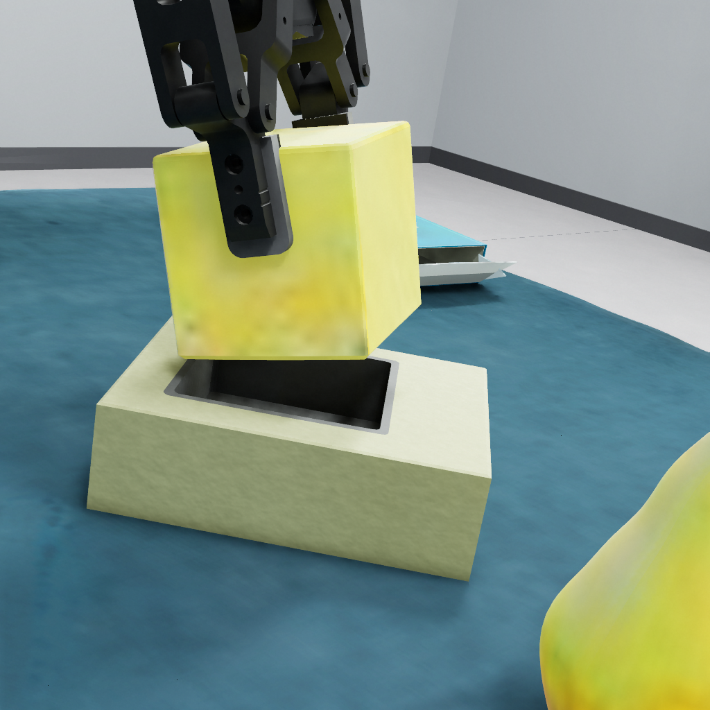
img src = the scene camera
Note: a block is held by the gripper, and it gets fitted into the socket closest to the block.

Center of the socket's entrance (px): (291, 376)
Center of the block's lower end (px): (305, 333)
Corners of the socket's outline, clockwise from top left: (216, 330), (392, 362), (379, 431), (172, 392)
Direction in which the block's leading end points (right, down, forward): [0.09, 0.96, 0.27]
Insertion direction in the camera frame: [-0.16, 0.93, 0.33]
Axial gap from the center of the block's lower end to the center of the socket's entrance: 18 mm
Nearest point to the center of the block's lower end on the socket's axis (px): (297, 331)
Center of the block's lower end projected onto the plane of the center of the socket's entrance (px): (298, 378)
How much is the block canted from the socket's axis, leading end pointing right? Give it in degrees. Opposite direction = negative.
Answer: 15
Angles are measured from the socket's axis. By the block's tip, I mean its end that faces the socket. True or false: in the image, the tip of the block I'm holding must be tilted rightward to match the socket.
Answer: False
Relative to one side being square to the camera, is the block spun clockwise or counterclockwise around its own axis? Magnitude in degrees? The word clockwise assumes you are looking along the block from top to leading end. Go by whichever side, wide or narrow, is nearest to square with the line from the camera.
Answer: Clockwise, 22°
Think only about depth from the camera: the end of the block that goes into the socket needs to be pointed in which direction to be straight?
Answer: Away from the camera
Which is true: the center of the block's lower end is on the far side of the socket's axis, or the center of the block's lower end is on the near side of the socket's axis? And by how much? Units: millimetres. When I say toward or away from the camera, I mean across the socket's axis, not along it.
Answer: Near side, 1 mm
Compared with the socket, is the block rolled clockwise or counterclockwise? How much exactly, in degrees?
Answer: Clockwise, 13°
